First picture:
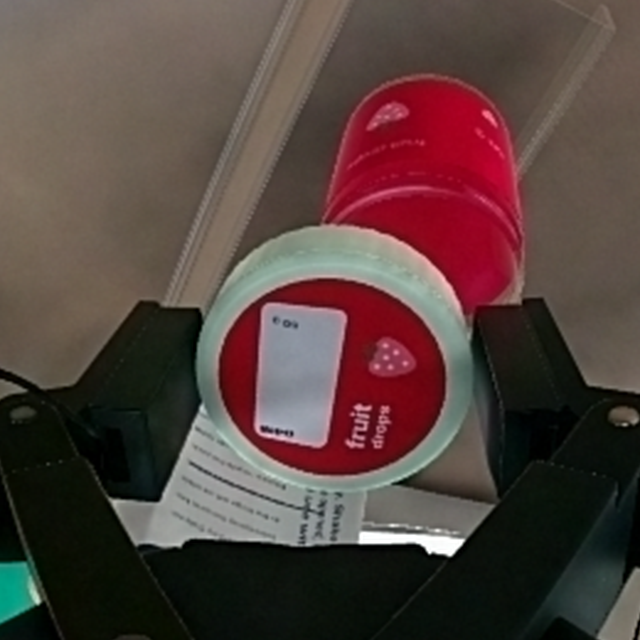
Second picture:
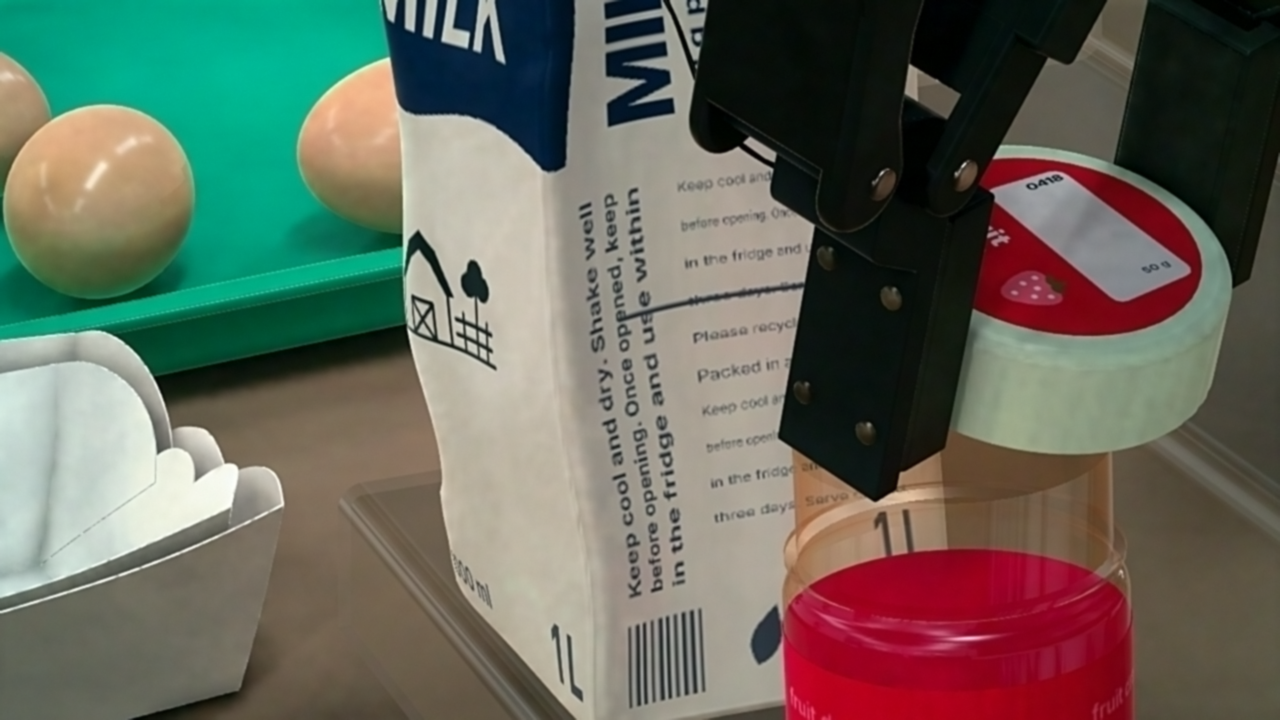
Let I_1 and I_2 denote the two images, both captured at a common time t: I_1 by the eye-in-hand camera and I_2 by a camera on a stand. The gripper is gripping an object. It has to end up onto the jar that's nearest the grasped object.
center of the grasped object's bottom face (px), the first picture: (338, 346)
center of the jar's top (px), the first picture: (416, 321)
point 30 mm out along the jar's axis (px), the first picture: (412, 421)
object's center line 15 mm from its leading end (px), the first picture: (333, 378)
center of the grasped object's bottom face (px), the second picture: (1030, 341)
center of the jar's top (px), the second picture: (951, 440)
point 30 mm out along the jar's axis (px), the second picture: (943, 250)
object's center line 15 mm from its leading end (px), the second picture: (1047, 260)
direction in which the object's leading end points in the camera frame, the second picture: [-0.13, 0.80, 0.59]
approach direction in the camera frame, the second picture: [0.06, 0.93, 0.36]
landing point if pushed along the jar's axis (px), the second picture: (1032, 409)
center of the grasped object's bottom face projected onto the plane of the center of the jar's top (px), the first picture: (343, 313)

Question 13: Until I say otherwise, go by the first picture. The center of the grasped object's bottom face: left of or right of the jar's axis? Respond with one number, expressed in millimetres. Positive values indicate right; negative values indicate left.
-17

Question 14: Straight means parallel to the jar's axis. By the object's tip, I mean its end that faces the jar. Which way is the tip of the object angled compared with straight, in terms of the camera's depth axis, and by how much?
Away from the camera, 19°

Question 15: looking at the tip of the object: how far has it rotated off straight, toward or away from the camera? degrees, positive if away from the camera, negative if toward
+19°

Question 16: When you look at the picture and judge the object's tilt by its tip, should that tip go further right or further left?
The tip should go further right.
